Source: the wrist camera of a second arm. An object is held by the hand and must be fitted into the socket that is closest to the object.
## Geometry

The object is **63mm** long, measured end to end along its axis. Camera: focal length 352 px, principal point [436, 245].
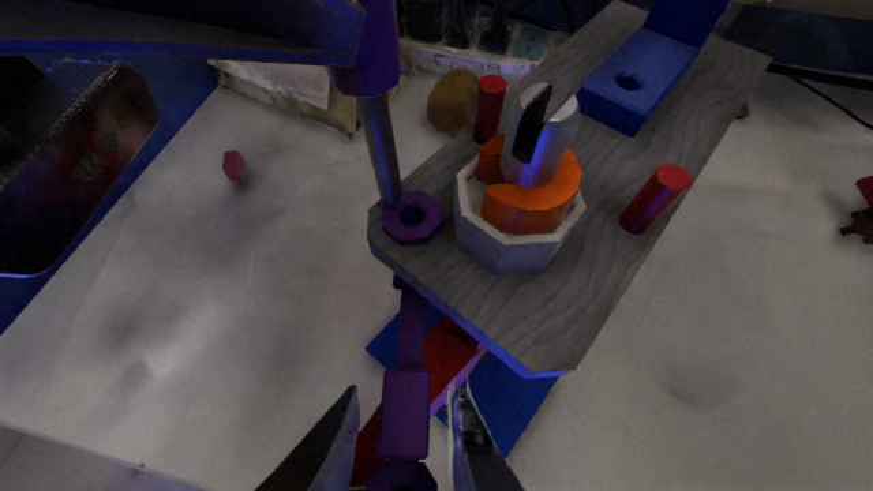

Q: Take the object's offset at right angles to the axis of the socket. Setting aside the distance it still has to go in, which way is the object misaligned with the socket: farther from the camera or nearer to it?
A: Farther
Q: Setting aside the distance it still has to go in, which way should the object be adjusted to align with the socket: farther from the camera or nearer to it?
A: Nearer
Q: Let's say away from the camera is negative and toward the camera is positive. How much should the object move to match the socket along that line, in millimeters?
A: +5.0 mm
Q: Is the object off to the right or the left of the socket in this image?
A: The left
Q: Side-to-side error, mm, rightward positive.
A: -5.2 mm
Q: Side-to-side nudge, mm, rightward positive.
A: 5.2 mm
